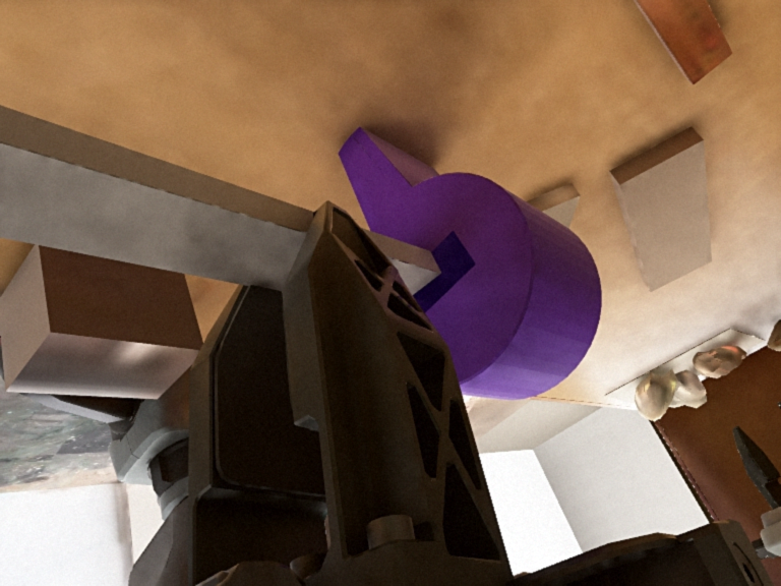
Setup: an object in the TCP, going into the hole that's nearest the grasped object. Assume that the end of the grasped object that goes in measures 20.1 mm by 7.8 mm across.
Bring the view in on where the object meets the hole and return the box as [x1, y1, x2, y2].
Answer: [190, 80, 540, 430]
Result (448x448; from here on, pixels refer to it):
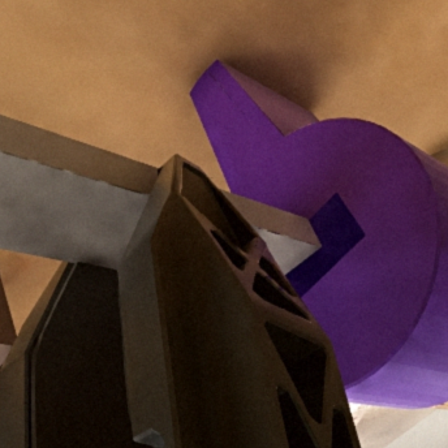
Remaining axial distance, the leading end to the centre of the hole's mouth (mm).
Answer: 1.7 mm
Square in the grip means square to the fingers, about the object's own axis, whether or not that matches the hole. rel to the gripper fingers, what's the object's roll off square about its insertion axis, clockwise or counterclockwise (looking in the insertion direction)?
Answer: counterclockwise
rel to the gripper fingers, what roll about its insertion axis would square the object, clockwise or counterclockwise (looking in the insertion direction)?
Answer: clockwise
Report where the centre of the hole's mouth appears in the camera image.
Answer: (310, 253)
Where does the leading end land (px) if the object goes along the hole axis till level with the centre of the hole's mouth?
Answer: (285, 260)
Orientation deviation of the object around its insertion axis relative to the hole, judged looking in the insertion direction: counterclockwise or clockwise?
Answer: clockwise
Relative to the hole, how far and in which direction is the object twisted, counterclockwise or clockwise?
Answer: It's twisted 6° clockwise.
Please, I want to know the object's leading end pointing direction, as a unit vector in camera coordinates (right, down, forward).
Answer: [0.61, 0.15, 0.77]
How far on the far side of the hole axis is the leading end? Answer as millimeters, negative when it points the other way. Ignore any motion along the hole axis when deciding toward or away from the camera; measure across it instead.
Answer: 5.9
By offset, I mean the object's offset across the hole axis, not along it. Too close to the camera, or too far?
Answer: Too far.
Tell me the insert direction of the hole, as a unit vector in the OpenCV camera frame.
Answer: [0.66, 0.19, 0.73]
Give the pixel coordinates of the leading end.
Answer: (281, 259)
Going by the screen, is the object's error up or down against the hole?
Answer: The error is down on the screen.
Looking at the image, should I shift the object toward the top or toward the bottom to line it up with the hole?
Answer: Shift it toward the top of the image.
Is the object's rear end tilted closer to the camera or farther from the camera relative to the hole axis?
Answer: Closer
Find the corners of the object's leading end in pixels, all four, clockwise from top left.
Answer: (242, 270), (307, 217), (322, 246), (255, 299)
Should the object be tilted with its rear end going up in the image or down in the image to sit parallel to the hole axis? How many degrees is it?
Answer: Up, 1°
